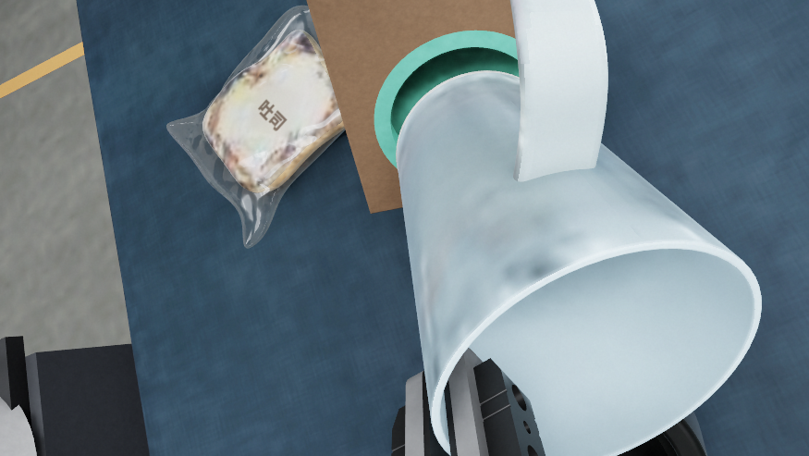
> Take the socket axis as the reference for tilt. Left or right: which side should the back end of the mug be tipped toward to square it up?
Left
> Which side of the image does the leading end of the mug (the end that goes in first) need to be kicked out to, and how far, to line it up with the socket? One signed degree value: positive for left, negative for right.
-5°
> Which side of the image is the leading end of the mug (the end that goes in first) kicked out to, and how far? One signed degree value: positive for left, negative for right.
5°
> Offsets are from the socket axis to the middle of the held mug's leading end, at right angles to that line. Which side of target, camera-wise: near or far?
Near.
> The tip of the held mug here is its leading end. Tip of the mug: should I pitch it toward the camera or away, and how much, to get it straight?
Toward, 7°
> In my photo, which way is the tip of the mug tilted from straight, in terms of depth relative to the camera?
Away from the camera
